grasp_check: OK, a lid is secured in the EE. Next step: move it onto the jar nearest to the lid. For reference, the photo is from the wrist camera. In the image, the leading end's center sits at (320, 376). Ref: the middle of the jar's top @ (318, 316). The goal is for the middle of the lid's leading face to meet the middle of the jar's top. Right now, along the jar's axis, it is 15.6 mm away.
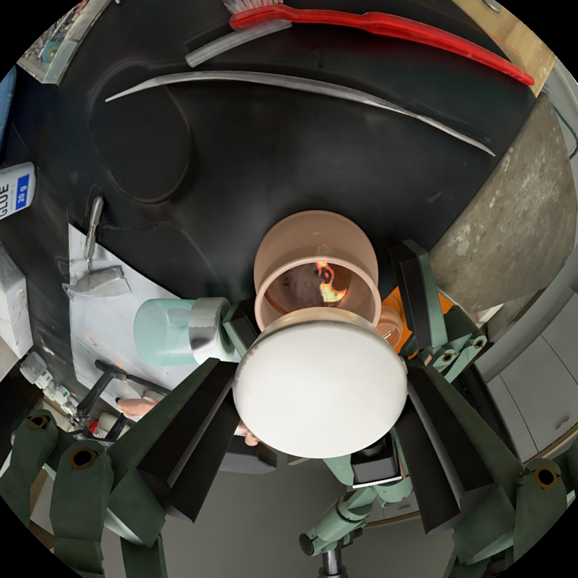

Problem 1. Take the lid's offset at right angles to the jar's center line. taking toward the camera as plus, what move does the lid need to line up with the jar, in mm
+17 mm
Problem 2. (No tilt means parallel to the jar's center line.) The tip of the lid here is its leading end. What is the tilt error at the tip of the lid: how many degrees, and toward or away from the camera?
18° away from the camera
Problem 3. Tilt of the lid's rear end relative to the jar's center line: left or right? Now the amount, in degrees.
left, 1°
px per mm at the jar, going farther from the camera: 2.1
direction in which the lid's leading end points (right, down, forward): [0.11, -0.22, 0.97]
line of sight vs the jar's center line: 37°
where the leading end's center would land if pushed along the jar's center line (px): (319, 348)
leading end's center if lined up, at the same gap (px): (319, 344)
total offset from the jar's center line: 17 mm
